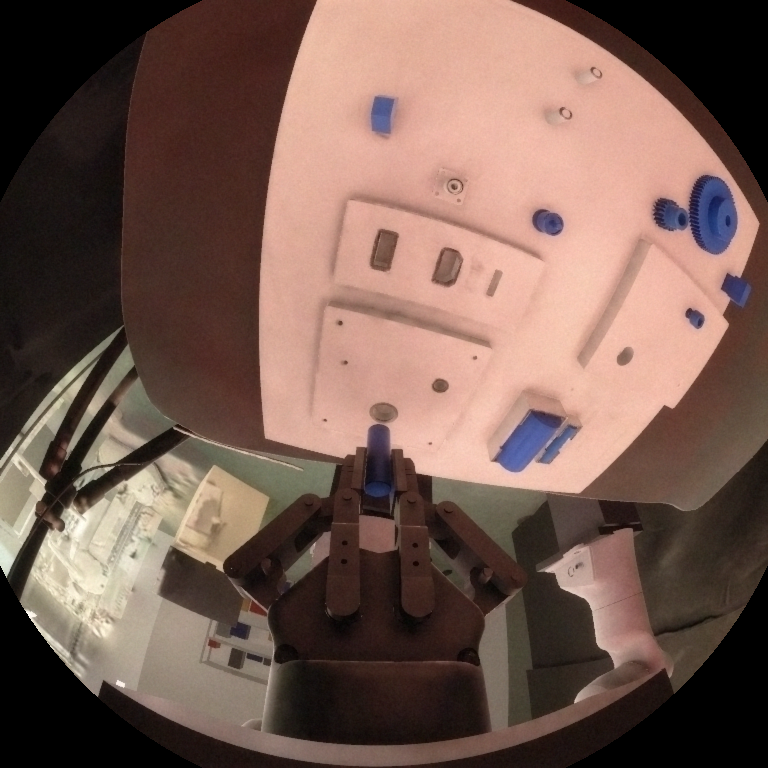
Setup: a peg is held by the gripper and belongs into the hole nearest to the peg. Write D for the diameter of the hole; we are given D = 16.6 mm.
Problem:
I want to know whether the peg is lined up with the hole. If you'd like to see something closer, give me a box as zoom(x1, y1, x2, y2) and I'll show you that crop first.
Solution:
zoom(310, 370, 470, 530)
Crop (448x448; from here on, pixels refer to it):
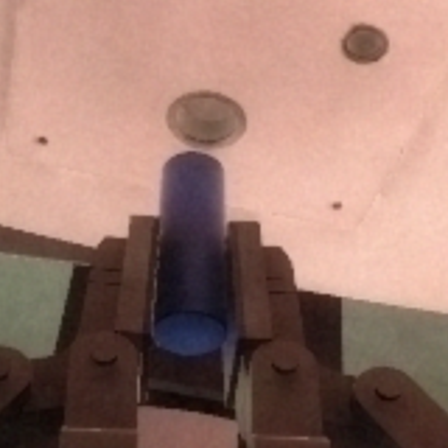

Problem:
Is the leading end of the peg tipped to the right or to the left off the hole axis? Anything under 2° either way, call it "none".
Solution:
Left

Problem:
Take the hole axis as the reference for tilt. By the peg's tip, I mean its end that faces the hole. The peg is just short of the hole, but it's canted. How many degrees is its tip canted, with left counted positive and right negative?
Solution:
+4°

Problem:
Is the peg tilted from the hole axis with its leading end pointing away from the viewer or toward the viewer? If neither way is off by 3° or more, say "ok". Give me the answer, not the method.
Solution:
Away

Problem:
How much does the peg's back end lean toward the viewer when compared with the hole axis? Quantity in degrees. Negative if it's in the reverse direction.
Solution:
5

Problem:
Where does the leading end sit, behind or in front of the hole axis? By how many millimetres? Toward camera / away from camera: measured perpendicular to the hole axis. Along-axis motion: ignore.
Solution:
In front, 4.2 mm

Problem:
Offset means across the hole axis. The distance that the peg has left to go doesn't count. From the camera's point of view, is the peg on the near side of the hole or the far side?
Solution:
The near side.
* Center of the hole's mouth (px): (206, 120)
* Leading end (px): (193, 173)
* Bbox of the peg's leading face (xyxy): [161, 150, 224, 196]
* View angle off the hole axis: 44°
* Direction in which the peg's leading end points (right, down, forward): [0.00, -0.55, 0.83]
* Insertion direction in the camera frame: [0.08, -0.62, 0.78]
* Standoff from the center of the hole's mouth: 23.7 mm
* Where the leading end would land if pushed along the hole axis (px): (201, 109)
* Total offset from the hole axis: 4.5 mm
